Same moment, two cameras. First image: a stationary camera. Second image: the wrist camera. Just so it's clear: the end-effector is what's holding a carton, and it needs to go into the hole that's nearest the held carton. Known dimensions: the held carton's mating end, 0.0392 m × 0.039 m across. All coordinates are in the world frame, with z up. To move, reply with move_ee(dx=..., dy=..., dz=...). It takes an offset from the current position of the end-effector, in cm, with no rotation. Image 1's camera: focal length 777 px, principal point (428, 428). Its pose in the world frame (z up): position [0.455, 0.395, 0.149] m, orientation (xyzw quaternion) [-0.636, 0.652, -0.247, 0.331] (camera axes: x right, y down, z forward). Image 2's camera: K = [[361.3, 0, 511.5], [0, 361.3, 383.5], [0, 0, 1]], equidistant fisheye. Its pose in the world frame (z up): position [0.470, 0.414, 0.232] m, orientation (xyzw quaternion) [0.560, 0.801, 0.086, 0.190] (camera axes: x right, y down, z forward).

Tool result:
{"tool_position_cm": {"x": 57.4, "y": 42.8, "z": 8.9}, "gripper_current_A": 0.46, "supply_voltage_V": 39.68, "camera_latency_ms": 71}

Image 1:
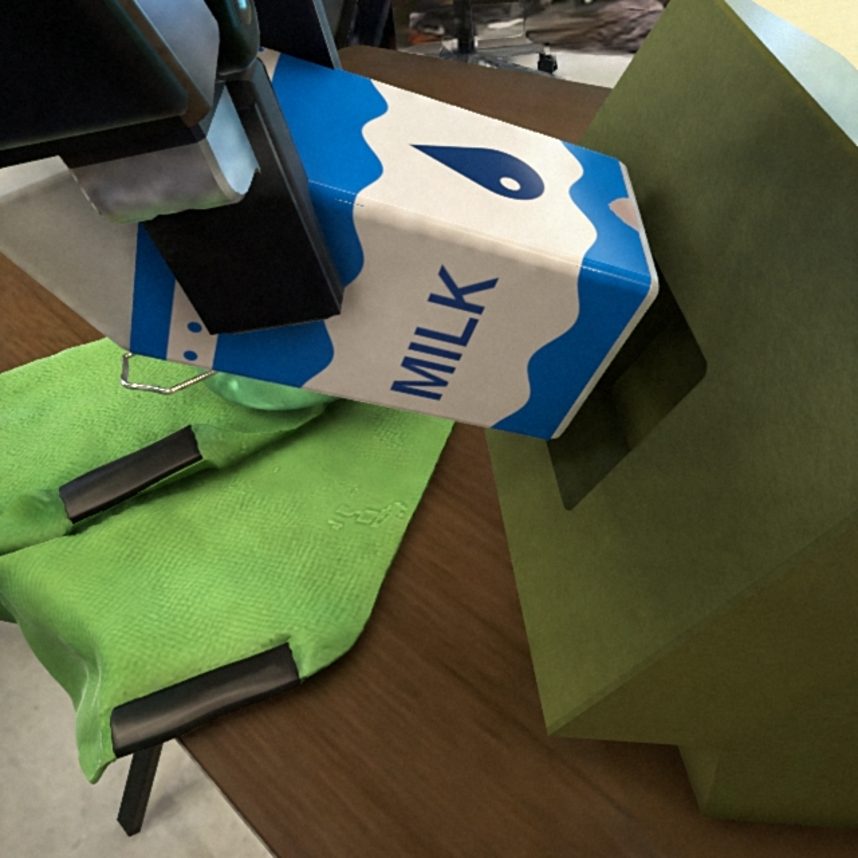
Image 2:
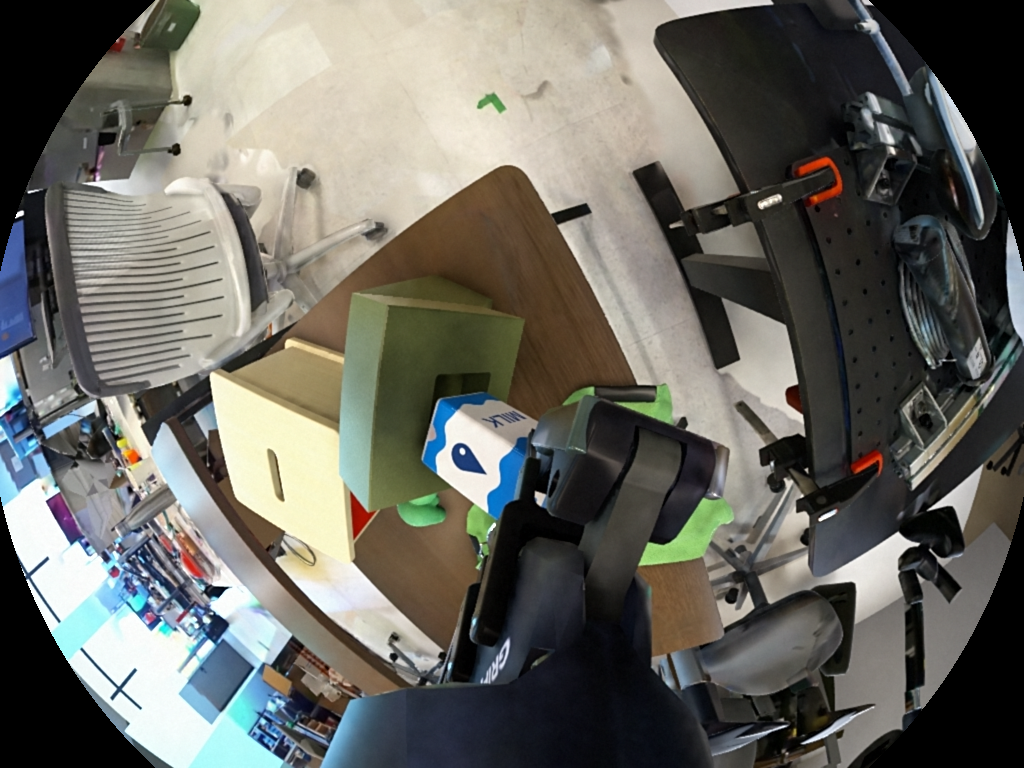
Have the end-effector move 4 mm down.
move_ee(dx=0.0, dy=0.0, dz=-0.4)
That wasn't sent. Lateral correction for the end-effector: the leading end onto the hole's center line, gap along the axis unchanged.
move_ee(dx=-0.7, dy=0.3, dz=-0.8)
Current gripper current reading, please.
0.46 A
